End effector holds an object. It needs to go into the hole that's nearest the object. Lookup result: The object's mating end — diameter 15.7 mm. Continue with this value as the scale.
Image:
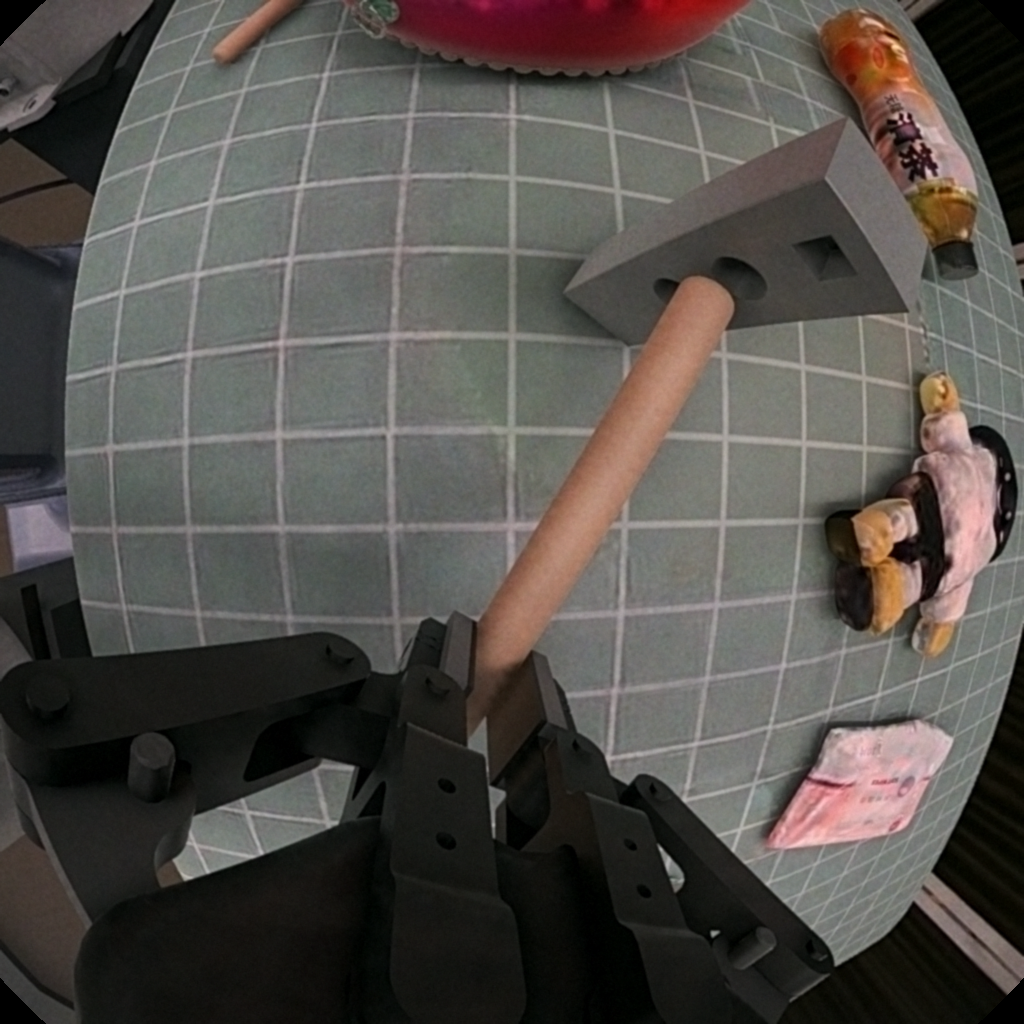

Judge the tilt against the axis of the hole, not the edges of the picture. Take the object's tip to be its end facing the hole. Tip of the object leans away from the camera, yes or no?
No
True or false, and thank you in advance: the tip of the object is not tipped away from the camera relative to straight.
True
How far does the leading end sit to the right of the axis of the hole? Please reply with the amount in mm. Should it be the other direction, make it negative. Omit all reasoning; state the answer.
-4.9
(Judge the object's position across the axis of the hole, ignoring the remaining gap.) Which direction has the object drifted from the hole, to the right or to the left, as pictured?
It has drifted to the left.
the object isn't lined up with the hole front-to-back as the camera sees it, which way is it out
back, away from the camera
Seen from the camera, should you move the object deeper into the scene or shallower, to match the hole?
Shallower
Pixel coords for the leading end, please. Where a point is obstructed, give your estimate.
(711, 289)
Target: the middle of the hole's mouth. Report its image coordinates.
(738, 279)
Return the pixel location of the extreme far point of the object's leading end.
(706, 300)
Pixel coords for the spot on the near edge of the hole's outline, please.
(748, 263)
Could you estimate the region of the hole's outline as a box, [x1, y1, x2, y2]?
[711, 256, 767, 300]
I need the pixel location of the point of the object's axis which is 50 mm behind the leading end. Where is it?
(620, 448)
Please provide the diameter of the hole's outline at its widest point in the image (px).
63 px
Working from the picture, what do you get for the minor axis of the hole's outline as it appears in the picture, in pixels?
34 px
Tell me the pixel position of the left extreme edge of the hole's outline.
(711, 263)
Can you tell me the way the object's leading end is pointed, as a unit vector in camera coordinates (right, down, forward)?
[0.51, -0.85, -0.12]
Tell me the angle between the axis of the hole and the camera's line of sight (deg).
54°
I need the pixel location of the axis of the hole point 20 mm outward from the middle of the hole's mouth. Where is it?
(708, 334)
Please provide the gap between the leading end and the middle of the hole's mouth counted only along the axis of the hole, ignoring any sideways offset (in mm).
5.8 mm
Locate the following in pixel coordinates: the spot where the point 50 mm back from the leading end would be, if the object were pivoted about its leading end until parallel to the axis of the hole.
(620, 445)
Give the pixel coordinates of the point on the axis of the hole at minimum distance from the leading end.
(730, 294)
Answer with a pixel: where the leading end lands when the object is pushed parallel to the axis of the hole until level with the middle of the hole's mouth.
(720, 275)
